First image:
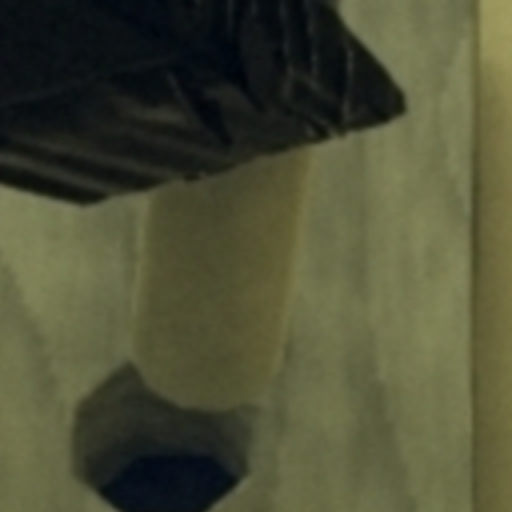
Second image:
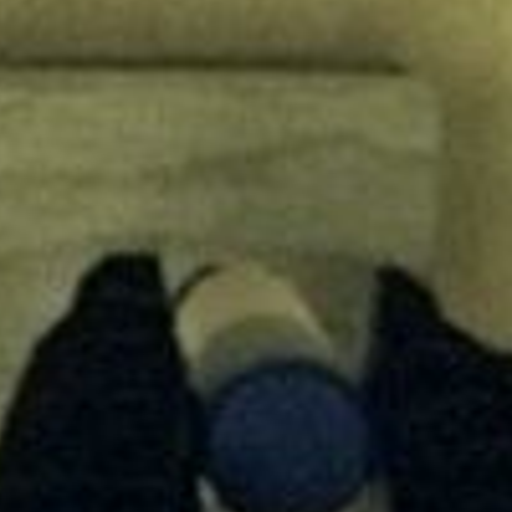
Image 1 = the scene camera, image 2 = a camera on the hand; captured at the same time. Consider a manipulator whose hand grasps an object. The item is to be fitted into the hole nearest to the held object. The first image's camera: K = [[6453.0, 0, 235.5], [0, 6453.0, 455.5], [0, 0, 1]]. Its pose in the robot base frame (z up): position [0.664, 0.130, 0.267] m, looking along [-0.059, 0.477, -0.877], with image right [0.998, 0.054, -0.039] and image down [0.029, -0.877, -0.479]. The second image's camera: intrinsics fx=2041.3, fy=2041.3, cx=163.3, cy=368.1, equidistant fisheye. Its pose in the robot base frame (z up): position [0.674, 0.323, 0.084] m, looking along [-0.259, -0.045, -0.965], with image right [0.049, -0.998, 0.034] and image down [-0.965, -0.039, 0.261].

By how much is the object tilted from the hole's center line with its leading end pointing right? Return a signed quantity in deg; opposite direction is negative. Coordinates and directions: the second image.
1
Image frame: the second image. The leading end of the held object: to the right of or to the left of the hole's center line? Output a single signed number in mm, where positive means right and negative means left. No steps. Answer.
-0.1
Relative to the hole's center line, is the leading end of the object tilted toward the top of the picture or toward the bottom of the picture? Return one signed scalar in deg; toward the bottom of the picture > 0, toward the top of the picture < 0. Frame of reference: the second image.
7
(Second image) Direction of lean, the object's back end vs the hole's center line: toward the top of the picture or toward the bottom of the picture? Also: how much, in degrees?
up, 7 deg
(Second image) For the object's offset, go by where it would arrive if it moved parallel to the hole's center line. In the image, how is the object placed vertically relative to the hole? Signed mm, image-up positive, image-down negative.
+2.9 mm
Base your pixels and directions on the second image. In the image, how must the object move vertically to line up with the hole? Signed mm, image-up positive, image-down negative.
-2.9 mm
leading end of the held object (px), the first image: [206, 346]
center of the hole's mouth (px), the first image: [164, 439]
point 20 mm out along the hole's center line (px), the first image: [146, 266]
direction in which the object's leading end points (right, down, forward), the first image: [-0.08, 0.50, 0.87]
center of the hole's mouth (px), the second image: [232, 332]
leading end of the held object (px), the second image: [241, 328]
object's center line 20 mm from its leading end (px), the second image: [258, 372]
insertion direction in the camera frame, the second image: [-0.03, -0.26, 0.96]
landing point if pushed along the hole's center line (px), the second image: [231, 293]
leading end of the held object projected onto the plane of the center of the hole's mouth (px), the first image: [213, 436]
